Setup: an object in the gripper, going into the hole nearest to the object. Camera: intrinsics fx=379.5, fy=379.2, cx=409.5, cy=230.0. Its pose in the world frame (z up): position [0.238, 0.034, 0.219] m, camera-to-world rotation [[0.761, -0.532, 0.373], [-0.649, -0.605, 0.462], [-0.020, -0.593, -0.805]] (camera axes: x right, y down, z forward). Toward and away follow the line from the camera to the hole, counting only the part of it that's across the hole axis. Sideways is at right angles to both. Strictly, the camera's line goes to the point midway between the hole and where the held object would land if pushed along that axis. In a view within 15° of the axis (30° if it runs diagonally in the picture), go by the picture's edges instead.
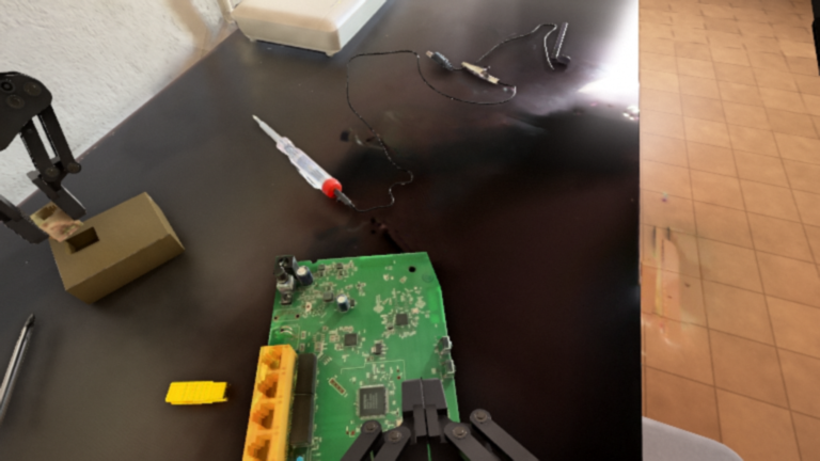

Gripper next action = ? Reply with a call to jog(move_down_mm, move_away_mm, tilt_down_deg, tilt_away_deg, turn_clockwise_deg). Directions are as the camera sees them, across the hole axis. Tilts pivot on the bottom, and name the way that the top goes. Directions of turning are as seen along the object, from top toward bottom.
jog(-0.4, 0.2, 0, -2, 21)

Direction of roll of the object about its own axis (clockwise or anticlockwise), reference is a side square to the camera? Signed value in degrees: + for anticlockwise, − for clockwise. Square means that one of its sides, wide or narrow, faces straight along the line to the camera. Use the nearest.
+5

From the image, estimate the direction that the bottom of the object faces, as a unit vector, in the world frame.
[0.01, -0.03, -1.00]

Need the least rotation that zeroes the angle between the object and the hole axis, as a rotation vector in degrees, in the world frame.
[2, 0, 0]

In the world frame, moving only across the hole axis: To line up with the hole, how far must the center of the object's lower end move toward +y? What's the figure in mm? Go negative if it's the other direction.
+0.3
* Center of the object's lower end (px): (65, 229)
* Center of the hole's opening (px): (80, 241)
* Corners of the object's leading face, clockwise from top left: (46, 235), (71, 217), (83, 224), (59, 243)
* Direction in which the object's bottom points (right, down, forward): [0.04, 0.61, 0.79]
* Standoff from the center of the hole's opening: 12.9 mm
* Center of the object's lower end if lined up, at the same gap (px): (65, 229)
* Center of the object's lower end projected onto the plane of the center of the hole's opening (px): (80, 241)
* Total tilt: 2 deg
